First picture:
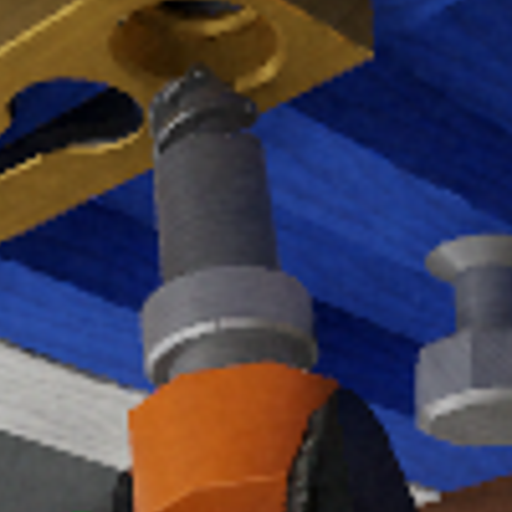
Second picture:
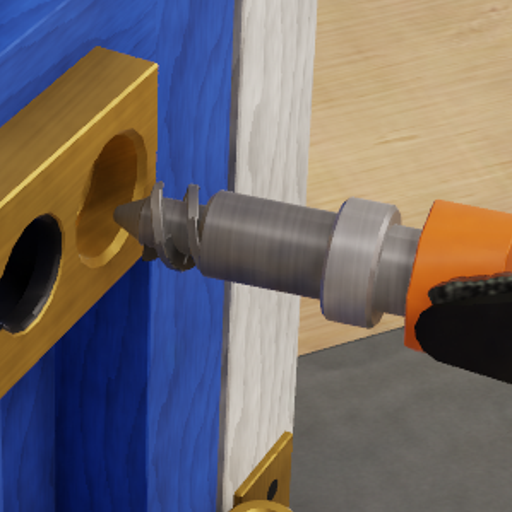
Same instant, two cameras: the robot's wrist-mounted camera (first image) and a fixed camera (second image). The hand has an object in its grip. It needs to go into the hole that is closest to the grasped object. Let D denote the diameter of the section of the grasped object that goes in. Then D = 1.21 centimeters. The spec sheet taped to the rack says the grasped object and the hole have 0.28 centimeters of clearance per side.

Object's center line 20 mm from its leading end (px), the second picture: [256, 241]
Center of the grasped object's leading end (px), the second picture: [114, 213]
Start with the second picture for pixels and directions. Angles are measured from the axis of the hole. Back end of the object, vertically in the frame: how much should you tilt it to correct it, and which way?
5.5°, down
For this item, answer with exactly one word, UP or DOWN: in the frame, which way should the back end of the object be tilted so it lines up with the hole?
DOWN
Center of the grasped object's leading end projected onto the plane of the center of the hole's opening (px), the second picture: [105, 210]
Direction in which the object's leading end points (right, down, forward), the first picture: [-0.12, -0.72, 0.69]
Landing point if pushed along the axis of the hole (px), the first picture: [198, 55]
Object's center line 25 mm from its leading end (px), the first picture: [219, 255]
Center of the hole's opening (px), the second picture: [109, 197]
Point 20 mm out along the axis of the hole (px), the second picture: [241, 237]
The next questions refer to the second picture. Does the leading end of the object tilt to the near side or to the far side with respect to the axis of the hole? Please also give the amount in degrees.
Near side, 7.7°
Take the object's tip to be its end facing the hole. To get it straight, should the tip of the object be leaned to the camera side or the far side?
Lean it 7.7° to the far side.
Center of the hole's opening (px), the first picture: [197, 46]
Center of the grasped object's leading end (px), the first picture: [198, 66]
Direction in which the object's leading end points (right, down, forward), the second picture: [-0.97, -0.19, 0.14]
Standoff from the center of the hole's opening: 2 mm
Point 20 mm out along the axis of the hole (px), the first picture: [192, 206]
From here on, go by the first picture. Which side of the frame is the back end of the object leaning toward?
Right
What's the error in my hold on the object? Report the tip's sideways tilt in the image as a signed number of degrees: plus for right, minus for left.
-6.4°
